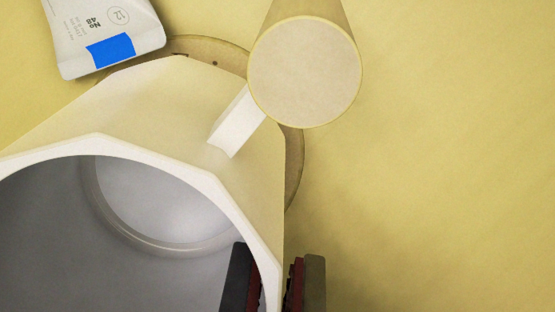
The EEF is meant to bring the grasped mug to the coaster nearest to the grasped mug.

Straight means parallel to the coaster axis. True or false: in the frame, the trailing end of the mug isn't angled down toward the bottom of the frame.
False
